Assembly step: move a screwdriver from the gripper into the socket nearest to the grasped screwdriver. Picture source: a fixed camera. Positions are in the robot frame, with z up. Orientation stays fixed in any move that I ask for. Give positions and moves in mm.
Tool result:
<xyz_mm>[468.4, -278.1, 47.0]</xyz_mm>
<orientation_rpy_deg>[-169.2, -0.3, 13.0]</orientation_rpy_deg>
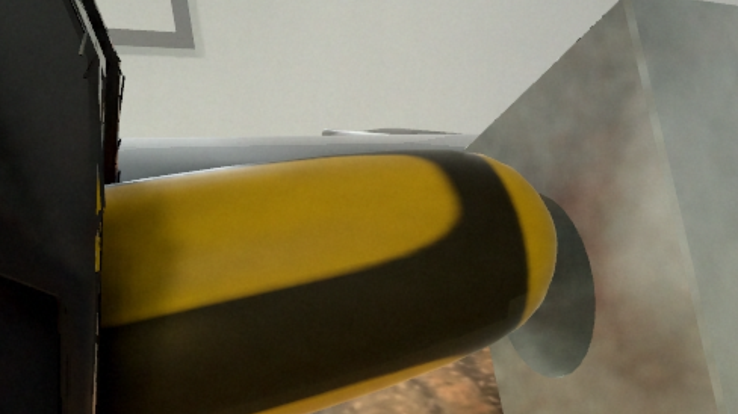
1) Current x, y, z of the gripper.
[468.4, -278.1, 47.0]
